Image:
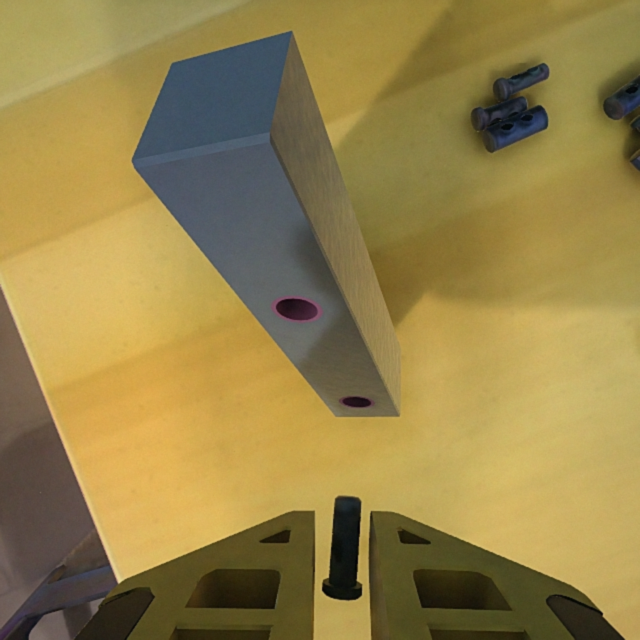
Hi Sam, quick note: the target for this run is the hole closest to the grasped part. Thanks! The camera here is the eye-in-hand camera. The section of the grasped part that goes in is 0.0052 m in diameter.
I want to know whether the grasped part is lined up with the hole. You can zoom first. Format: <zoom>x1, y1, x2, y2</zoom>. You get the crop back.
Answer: <zoom>120, 260, 500, 640</zoom>
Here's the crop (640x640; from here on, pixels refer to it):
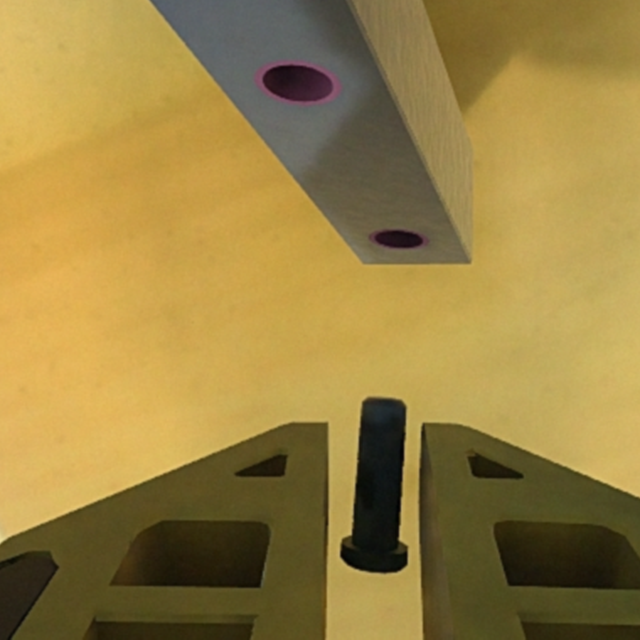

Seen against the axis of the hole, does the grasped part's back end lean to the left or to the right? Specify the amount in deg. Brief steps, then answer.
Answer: Leading end at [384, 398]
10 mm back along its center line: [378, 494]
If it were straight, that would be at [378, 496]
The difference has a component of 0.6 px to the left
At about 9.27 px/mm, that's 0.6 / 9.27 = 0.1 mm
Its back end leans asin(0.1 / 10) = 1° that way, so its leading end points to the right
Answer: 1° left

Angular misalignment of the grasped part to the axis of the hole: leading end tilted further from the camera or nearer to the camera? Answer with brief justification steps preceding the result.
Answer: If it were straight, the grasped part would be seen about 81° from end-on
It's seen about 95° from end-on
Its back end leans 95 - 81 = 14° further from the camera, so its leading end points nearer to the camera
Answer: Nearer

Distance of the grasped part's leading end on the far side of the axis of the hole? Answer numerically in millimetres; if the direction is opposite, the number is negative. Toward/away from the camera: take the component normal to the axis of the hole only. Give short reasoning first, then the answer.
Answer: Leading end at [384, 398], hole at [398, 239]
Gap along the axis ≈ 20.5 mm
Pushed straight in, it lands at [395, 227]
Its miss has a component of 12.1 px nearer to the camera
Scale that way ≈ 2.75 px/mm
Offset = 12.1 / 2.75 = 4.4 mm
Answer: -4.4
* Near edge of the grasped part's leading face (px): [384, 400]
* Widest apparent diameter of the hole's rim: 49 px
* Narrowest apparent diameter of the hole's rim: 17 px
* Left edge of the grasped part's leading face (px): [361, 396]
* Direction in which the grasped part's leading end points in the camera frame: [0.09, -0.96, 0.26]
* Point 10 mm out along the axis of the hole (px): [394, 316]
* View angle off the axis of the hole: 70°
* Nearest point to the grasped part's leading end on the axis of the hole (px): [388, 405]
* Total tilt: 14°
